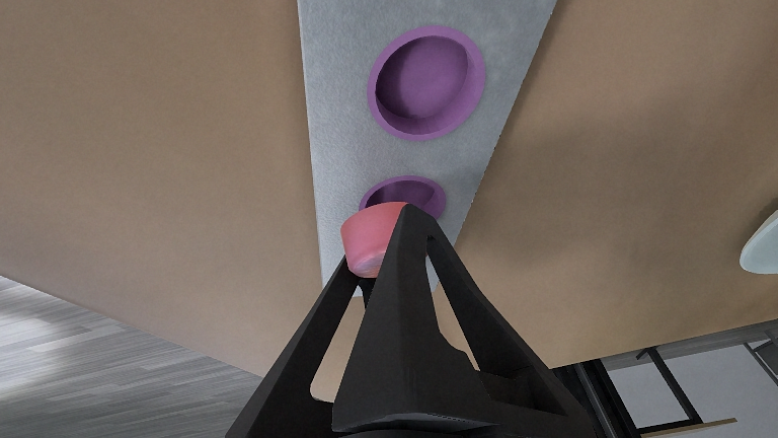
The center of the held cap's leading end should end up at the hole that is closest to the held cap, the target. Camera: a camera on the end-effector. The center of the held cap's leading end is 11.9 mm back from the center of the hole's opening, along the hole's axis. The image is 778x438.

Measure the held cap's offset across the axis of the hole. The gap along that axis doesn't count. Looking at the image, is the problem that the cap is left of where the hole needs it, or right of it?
It's left of it.
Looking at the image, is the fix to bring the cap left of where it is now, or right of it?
The fix is to bring it right.
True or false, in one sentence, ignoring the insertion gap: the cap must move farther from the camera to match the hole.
True, it must move farther from the camera.
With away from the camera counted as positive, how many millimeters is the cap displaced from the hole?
-6 mm
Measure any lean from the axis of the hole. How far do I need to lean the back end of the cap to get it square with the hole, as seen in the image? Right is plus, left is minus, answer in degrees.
-7°
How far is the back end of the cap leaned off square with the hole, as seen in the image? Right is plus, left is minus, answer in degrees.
7°
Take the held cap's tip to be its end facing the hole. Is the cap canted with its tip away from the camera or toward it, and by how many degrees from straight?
Tip toward the camera, 14°
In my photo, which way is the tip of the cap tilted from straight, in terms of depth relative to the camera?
Toward the camera
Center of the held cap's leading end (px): [380, 223]
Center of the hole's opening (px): [402, 208]
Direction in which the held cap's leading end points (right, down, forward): [-0.27, -0.85, 0.45]
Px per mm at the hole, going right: 2.3
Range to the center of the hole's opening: 14.5 cm
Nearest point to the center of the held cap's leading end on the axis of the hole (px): [407, 228]
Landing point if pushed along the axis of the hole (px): [377, 202]
